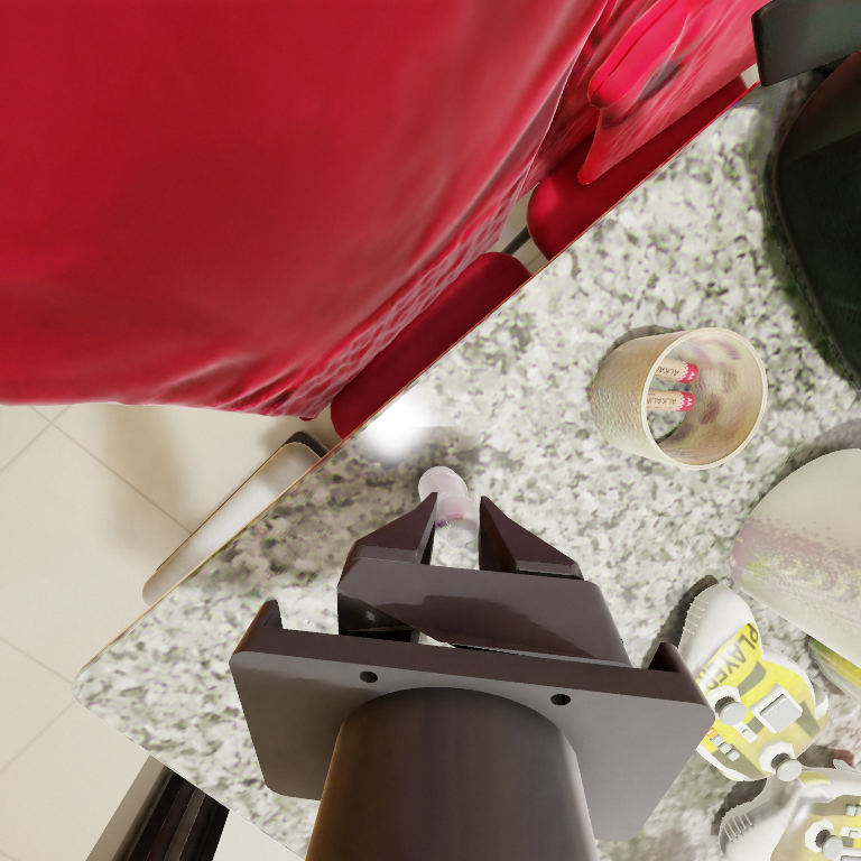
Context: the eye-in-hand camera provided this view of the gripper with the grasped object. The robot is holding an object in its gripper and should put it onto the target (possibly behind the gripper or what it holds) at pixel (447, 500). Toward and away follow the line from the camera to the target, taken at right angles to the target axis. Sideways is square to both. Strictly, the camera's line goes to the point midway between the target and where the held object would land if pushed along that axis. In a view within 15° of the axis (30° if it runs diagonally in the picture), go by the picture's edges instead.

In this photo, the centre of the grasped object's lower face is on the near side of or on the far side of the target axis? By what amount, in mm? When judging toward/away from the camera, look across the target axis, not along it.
4.6 mm to the near side
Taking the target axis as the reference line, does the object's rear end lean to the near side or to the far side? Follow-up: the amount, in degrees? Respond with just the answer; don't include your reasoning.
20 degrees to the far side
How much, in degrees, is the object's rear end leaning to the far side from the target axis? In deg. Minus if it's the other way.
20
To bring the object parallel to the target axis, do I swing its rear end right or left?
Right
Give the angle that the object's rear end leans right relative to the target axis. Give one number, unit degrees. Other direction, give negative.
-25
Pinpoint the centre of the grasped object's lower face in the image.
(457, 509)
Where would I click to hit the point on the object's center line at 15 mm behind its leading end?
(456, 534)
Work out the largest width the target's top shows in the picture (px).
29
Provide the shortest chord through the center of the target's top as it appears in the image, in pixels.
27
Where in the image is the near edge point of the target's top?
(440, 489)
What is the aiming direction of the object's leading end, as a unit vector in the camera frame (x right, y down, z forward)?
[0.08, -0.60, 0.80]
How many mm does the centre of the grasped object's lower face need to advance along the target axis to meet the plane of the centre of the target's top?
28.0 mm
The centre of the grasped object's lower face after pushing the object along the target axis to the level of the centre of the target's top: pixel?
(447, 492)
